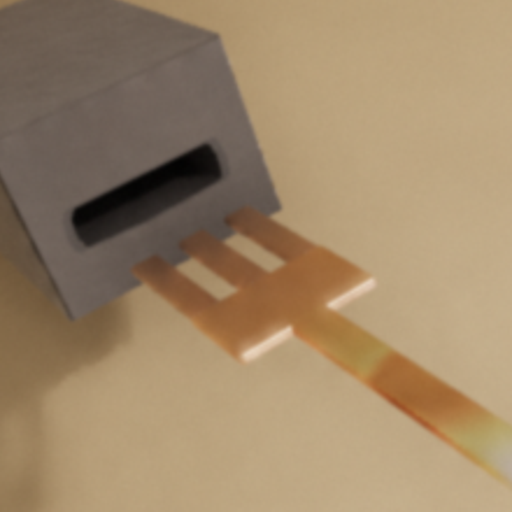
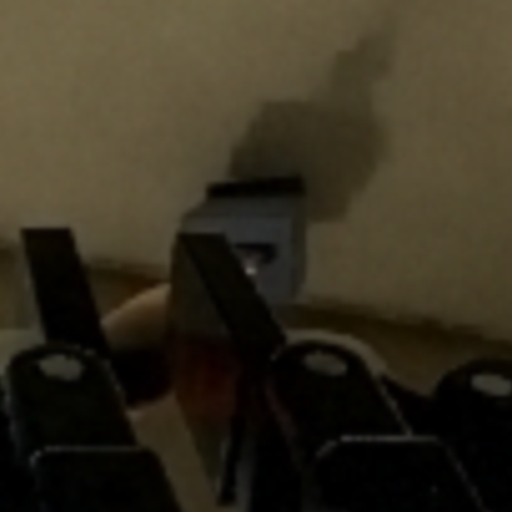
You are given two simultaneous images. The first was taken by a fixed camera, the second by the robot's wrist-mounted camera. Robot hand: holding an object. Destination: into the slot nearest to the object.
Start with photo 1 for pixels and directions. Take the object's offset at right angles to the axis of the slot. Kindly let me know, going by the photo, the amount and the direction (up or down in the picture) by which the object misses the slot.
Down, 1.5 mm
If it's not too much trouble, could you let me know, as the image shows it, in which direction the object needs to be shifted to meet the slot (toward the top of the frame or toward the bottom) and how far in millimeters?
Toward the top of the frame, 1.5 mm
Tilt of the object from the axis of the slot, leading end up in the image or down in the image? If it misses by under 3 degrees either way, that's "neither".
neither
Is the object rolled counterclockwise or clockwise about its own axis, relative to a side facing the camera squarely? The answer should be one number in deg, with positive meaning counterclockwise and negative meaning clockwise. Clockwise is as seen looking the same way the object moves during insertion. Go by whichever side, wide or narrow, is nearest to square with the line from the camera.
-31.7
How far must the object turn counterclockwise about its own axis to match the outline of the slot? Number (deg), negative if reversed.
-0.1
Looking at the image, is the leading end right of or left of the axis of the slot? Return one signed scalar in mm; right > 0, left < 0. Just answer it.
-0.6
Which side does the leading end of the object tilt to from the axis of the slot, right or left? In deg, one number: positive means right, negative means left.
-0.9
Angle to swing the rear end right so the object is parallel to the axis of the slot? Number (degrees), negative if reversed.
-0.9
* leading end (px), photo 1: (190, 238)
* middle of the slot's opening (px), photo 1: (148, 195)
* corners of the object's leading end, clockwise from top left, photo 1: (128, 266), (246, 203), (249, 212), (132, 275)
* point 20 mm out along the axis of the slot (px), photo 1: (220, 242)
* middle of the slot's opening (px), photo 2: (237, 254)
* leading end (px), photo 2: (235, 256)
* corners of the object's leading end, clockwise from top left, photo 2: (205, 254), (265, 253), (265, 258), (205, 259)
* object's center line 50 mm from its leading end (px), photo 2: (204, 289)
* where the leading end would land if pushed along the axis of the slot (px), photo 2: (241, 249)
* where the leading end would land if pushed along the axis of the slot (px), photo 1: (145, 208)
